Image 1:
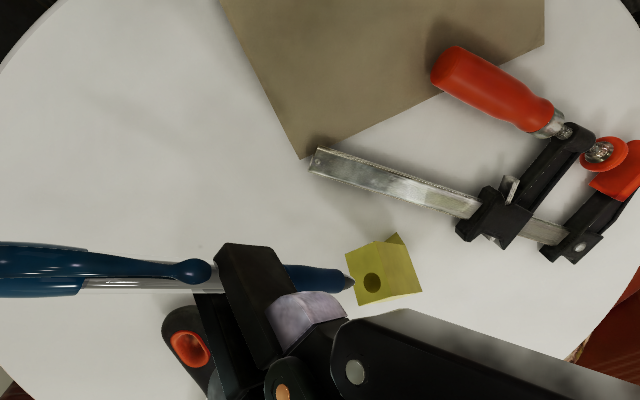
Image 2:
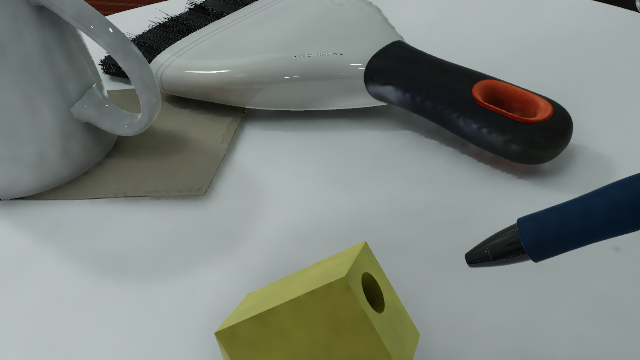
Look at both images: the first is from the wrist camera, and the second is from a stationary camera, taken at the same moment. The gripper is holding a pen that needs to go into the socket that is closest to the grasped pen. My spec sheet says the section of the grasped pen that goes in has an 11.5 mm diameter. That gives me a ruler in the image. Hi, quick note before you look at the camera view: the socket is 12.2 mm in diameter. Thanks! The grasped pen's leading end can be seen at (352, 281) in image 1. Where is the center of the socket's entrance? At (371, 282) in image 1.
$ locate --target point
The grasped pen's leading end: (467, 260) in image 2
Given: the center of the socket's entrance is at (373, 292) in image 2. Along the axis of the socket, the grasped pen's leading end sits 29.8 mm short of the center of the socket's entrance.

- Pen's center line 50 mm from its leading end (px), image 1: (285, 278)
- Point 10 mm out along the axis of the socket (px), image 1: (363, 283)
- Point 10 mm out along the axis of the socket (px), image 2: (404, 279)
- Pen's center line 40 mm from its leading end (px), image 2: (630, 204)
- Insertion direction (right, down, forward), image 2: [-0.82, 0.42, 0.40]
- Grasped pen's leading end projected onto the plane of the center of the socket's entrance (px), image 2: (368, 301)
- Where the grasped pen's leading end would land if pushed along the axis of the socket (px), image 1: (380, 280)
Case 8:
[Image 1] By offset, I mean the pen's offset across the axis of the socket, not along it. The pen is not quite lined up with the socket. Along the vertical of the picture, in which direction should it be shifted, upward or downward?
Downward
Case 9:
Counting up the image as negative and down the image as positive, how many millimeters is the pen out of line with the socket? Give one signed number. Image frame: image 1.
-1.1 mm
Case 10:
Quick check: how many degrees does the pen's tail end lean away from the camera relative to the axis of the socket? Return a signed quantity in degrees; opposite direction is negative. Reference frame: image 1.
-3
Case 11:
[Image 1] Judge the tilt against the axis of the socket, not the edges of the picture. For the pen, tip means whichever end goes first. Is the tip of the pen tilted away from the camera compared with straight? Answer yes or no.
yes
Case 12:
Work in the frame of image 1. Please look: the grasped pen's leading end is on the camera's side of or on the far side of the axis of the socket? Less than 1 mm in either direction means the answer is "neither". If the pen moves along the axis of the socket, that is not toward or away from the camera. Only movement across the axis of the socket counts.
Camera's side
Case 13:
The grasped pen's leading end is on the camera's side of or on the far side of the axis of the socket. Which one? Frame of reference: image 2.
Camera's side
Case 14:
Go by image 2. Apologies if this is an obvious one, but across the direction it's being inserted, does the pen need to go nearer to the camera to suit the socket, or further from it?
further
